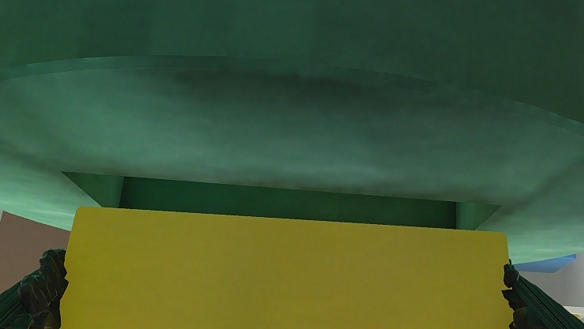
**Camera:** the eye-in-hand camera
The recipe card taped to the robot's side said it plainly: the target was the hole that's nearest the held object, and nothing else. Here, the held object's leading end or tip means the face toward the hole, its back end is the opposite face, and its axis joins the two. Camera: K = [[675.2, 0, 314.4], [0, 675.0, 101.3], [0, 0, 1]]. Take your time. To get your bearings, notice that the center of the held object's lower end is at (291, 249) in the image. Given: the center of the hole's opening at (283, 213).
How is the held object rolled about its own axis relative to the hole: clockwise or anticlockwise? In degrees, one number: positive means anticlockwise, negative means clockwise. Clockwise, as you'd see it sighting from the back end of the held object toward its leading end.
-1

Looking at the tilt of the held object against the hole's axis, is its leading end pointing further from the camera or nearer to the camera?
Further

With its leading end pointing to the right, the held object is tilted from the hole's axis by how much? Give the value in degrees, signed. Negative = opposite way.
-1

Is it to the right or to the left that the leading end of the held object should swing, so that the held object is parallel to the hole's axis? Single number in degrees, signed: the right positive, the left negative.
1
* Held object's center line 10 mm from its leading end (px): (286, 316)
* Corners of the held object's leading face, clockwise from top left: (77, 202), (505, 229), (458, 286), (118, 266)
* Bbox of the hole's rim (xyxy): [60, 171, 502, 245]
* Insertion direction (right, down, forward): [0.07, -0.92, 0.38]
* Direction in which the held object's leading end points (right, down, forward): [0.05, -0.86, 0.52]
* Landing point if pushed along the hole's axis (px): (294, 215)
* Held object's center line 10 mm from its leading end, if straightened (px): (285, 318)
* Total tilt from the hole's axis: 9 deg
